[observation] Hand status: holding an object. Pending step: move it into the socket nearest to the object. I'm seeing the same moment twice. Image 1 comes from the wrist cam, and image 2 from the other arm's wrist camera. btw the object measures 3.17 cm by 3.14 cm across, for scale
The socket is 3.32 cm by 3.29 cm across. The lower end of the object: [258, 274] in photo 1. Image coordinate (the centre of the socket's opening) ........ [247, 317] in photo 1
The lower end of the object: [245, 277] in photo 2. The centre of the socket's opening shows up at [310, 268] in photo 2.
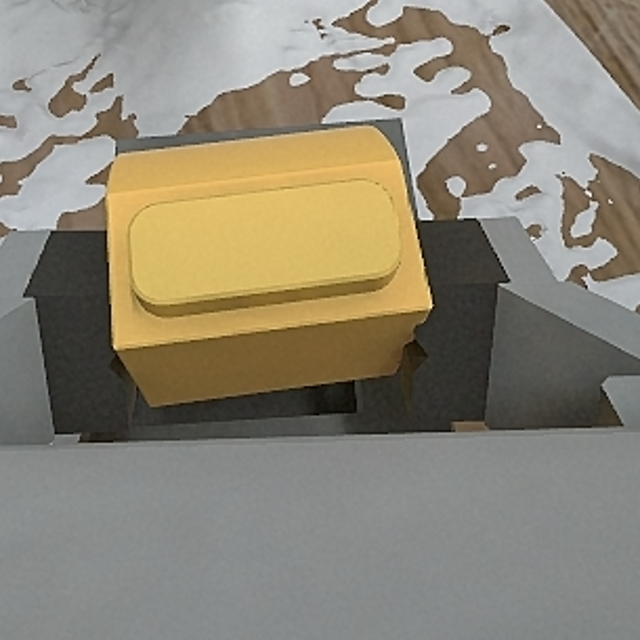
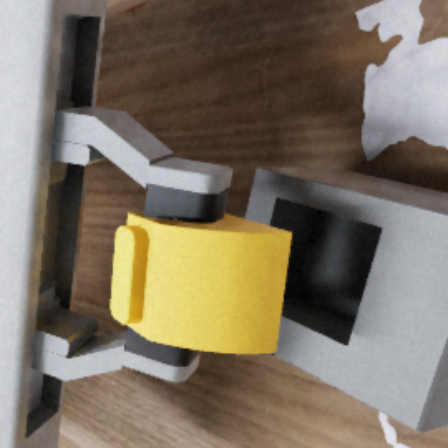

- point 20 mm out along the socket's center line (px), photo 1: [234, 250]
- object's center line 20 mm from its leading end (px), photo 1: [256, 216]
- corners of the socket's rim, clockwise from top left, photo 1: [148, 237], [343, 223], [363, 412], [136, 426]
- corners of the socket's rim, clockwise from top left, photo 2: [276, 197], [382, 227], [347, 346], [250, 301]
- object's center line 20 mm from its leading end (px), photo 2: [180, 280]
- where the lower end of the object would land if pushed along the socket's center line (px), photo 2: [294, 273]
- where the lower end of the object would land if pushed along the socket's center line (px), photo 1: [269, 341]

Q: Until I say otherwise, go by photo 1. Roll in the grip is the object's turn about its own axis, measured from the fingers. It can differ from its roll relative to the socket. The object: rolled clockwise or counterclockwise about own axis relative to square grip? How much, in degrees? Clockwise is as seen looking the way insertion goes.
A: 6° counterclockwise

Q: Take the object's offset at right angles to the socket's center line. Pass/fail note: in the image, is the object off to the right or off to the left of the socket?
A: Off to the right

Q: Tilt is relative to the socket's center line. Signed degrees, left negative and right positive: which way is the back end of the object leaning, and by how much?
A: +2°

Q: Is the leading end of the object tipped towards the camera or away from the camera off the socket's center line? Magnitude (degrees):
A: 12° away

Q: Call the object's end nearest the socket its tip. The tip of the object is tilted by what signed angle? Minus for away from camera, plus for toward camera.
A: -12°

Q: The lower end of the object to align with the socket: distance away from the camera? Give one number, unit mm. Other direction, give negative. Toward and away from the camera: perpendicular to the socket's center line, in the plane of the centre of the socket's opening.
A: 4.8

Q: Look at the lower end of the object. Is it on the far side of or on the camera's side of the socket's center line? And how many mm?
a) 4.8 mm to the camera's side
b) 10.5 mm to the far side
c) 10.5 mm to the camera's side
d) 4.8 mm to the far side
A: a

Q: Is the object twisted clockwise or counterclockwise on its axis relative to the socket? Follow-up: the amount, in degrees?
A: 5° counterclockwise

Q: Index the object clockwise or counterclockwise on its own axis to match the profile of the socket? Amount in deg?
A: 5° clockwise

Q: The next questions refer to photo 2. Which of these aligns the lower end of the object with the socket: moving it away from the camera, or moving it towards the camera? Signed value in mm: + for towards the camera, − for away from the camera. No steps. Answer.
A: 5.3
